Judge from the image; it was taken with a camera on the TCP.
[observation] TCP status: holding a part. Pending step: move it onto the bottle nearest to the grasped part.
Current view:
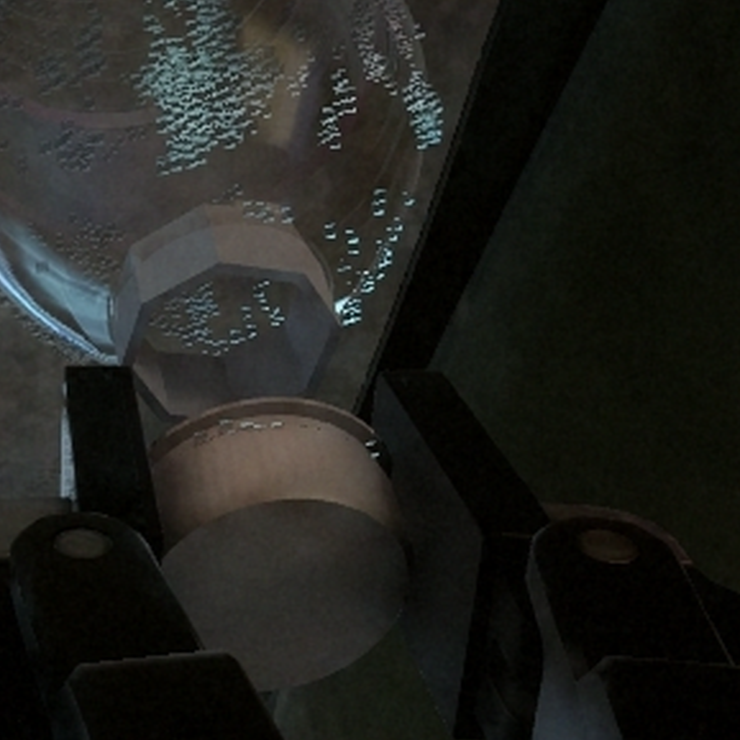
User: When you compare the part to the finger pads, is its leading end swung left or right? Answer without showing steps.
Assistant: left
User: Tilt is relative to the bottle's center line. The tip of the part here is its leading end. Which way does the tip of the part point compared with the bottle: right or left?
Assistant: Left
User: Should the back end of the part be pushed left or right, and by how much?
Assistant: Left, 1.9°
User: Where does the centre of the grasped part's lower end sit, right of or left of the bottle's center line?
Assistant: left
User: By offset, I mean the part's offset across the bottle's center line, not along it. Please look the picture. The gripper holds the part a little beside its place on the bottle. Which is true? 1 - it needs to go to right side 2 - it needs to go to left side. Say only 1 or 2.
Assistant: 1
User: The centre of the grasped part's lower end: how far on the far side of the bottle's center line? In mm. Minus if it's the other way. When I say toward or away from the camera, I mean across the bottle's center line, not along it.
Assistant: 7.4
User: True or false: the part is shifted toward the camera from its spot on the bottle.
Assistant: False
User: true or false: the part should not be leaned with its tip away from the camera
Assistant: true
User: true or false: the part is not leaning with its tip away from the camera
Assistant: false
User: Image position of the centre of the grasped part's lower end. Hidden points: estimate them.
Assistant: (253,507)
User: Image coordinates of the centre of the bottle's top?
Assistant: (230,351)
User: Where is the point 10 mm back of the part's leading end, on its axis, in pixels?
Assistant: (273,573)
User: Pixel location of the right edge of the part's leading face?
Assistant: (395,469)
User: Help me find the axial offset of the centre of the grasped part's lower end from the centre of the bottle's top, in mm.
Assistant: 16.7 mm
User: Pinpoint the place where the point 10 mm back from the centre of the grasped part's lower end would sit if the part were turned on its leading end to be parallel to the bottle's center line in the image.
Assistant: (271,578)
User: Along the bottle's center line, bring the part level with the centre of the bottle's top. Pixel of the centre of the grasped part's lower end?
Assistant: (227,402)
